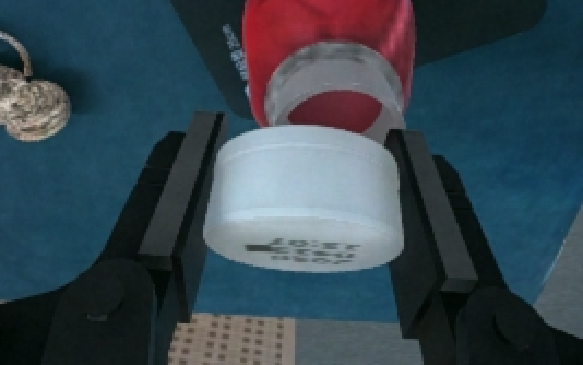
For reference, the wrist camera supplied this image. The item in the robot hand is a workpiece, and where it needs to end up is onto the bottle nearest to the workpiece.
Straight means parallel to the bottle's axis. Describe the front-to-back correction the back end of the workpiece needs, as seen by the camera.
Leaning toward the camera

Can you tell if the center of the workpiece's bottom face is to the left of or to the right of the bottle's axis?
Left

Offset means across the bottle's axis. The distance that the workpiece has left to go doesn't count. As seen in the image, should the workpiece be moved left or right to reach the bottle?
Right

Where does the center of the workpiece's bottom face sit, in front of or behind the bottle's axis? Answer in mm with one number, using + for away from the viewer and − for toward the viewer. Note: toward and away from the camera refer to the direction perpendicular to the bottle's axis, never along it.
-1.0
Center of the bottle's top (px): x=339, y=142
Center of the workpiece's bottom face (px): x=305, y=170
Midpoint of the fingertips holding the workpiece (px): x=305, y=163
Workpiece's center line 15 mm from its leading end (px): x=302, y=240
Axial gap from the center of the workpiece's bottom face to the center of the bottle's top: 10.9 mm
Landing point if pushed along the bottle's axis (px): x=305, y=140
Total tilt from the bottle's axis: 24.2°
